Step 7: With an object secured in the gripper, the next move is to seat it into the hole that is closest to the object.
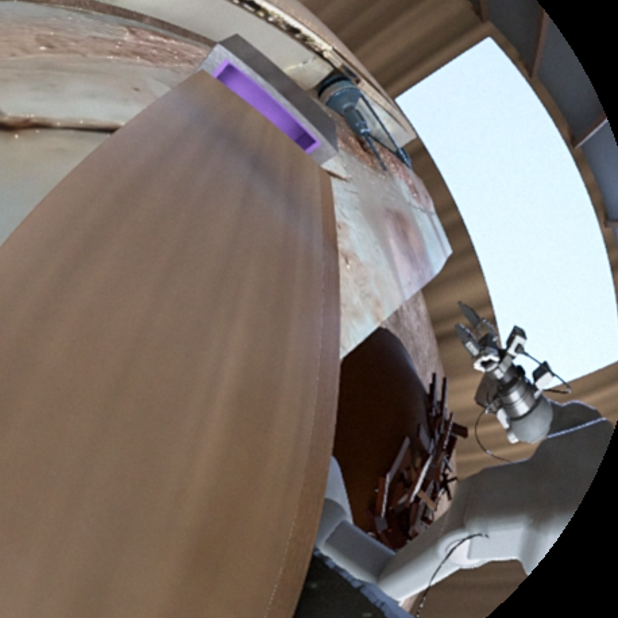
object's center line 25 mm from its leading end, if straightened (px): (241, 166)
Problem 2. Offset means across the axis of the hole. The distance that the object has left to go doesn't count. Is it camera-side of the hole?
Yes.
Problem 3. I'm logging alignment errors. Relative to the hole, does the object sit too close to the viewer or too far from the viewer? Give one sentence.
It sits too close to the viewer.
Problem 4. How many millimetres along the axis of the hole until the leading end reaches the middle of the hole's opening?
Unclear from this far: probably 58 to 81 mm. A closer look would help.
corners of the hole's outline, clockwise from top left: (228, 62), (316, 141), (287, 164), (203, 92)
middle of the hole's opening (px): (261, 115)
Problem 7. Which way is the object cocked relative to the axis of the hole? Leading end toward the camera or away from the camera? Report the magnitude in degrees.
away, 4°
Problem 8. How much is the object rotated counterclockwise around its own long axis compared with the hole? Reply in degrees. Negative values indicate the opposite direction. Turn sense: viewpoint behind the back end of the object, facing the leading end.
2
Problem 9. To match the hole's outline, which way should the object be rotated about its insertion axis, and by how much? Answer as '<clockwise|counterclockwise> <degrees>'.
clockwise 2
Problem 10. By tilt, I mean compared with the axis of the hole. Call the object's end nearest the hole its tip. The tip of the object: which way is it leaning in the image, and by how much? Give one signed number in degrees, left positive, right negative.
2°
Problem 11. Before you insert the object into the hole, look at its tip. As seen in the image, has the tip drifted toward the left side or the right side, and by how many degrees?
The left side, 2 degrees
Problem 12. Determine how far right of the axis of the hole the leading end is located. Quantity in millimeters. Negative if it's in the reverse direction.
1.4
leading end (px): (252, 141)
